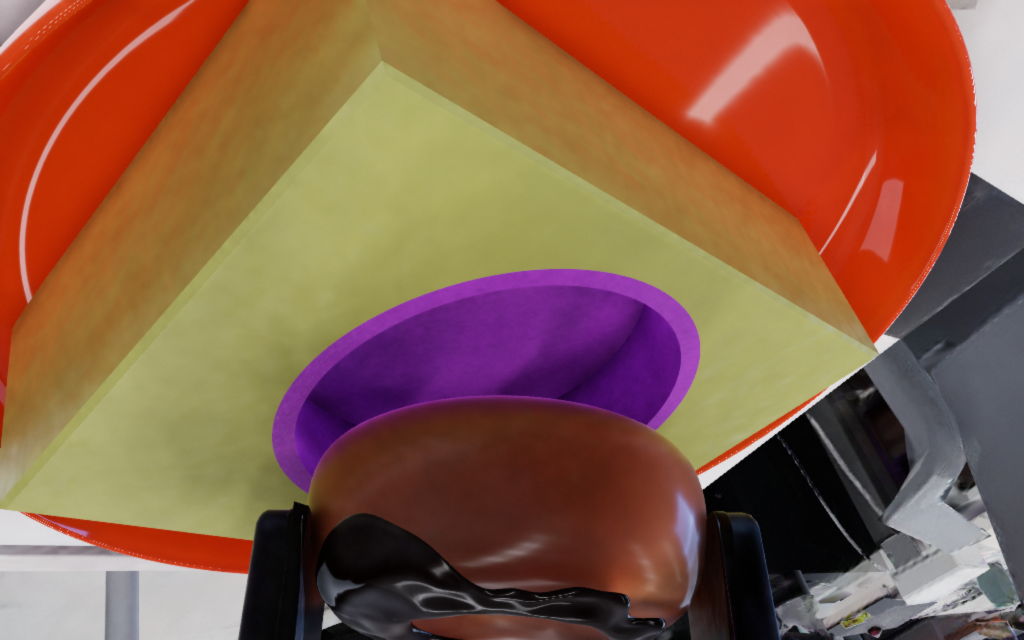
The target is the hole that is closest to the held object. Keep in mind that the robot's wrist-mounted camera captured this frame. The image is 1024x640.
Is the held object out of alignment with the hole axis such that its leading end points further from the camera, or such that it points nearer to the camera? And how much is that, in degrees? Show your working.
If it were straight, the held object would be seen about 63° from end-on
It's seen about 69° from end-on
Its back end leans 69 - 63 = 6° further from the camera, so its leading end points nearer to the camera
Final answer: nearer, 6 deg
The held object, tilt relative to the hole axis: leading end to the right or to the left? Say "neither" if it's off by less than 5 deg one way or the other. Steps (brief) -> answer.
Leading end at (508, 460)
20 mm back along its center line: (505, 585)
If it were straight, that would be at (540, 576)
The difference has a component of 36.7 px to the left
At about 6.67 px/mm, that's 36.7 / 6.67 = 5.5 mm
Its back end leans asin(5.5 / 20) = 16° that way, so its leading end points to the right
Final answer: right
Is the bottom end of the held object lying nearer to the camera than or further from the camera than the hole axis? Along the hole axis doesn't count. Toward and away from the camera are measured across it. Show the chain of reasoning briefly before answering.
Leading end at (508, 460), hole at (495, 415)
Gap along the axis ≈ 7.1 mm
Pushed straight in, it lands at (497, 423)
Its miss has a component of 7.9 px further from the camera
Scale that way ≈ 2.99 px/mm
Offset = 7.9 / 2.99 = 2.6 mm
Final answer: further
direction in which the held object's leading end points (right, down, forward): [0.02, -0.87, 0.50]
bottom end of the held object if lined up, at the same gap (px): (505, 453)
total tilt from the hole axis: 17 deg
